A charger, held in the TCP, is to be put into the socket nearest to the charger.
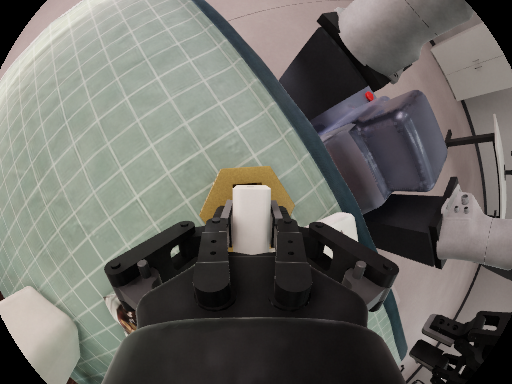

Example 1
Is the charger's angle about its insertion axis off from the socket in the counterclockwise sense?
No.
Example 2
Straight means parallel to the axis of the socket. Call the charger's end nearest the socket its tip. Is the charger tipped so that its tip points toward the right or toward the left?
Its tip points toward the right.
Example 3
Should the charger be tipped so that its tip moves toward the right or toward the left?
Its tip should move toward the left.
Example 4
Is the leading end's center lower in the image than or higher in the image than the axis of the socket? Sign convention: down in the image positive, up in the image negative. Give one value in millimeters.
0.3
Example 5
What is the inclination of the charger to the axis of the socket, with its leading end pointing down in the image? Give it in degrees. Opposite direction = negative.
-4
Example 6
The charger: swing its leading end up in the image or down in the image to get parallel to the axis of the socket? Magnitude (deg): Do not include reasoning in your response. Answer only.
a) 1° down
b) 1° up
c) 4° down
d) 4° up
c
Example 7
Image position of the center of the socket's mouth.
(249,210)
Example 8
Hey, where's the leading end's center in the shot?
(251,212)
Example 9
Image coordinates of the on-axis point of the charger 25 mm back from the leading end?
(251,218)
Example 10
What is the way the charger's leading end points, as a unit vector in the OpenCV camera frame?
[-0.02, -0.09, 1.00]
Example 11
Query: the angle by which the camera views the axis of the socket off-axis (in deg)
13
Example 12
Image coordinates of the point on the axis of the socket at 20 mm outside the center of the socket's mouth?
(254,213)
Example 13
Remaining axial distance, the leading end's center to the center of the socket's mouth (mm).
Hard to tell when looking along the axis: probably 6 to 26 mm. A side view would help.
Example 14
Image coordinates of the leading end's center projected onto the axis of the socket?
(251,211)
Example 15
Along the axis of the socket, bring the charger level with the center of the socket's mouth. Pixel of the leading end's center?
(249,210)
